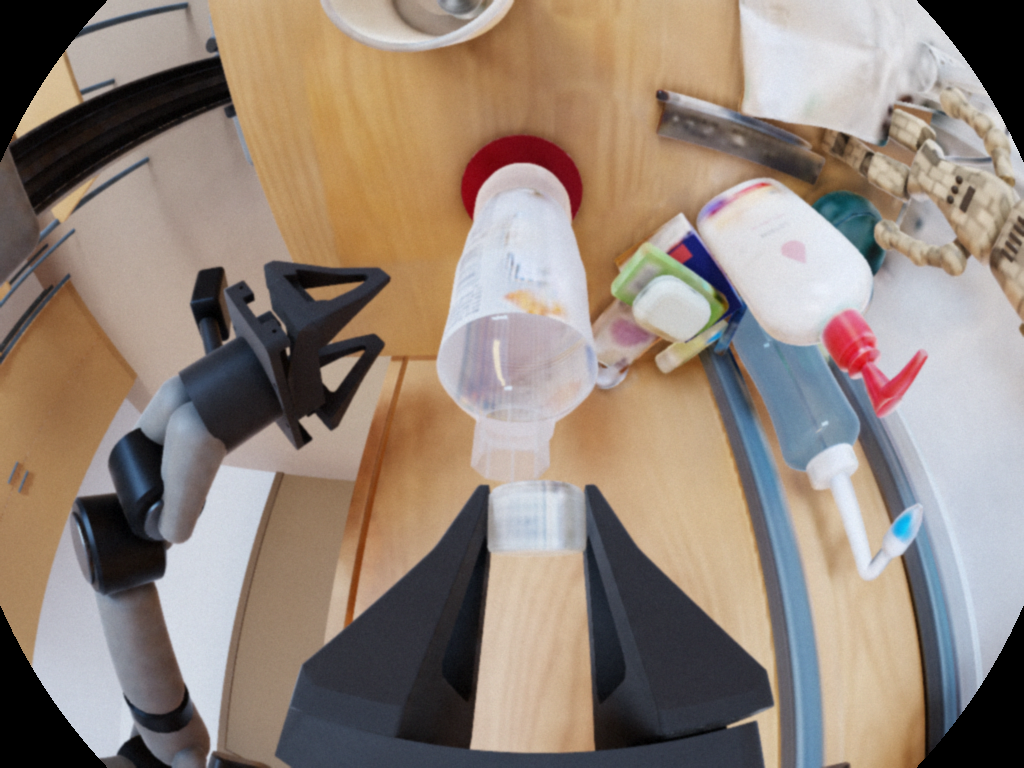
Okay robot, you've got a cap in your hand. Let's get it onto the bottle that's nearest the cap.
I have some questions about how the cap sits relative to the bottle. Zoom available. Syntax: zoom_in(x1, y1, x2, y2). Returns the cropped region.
zoom_in(430, 370, 660, 600)
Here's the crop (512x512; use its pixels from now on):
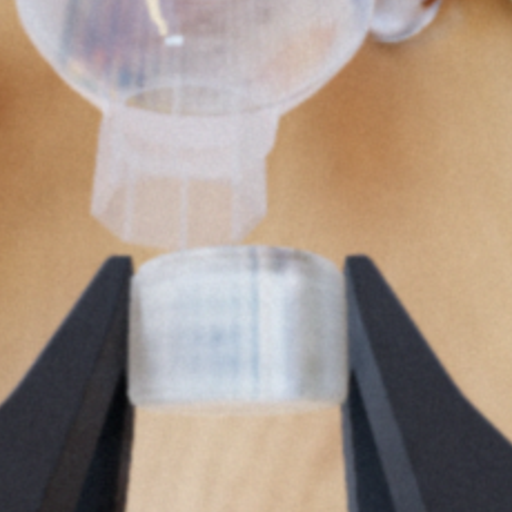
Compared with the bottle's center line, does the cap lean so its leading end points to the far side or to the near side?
near side
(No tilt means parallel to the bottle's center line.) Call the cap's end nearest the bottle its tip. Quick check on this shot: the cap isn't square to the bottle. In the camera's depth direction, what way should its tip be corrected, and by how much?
Away from the camera, 11°
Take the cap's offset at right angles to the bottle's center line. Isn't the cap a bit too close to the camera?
No
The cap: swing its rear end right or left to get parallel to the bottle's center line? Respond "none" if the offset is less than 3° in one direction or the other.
none
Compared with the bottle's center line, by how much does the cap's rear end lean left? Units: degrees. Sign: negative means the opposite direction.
-1
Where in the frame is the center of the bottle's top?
[177, 215]
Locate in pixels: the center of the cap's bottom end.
[237, 269]
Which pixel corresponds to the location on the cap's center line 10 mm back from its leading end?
[238, 341]
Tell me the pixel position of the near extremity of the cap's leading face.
[242, 243]
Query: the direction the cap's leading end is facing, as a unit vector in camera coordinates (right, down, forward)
[0.01, -0.87, 0.50]
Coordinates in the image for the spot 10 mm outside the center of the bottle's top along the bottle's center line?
[174, 281]
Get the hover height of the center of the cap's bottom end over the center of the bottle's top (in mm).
6.5
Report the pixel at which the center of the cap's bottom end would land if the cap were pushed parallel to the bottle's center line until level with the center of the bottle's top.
[237, 227]
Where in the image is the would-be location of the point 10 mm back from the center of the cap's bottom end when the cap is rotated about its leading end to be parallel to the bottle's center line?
[237, 337]
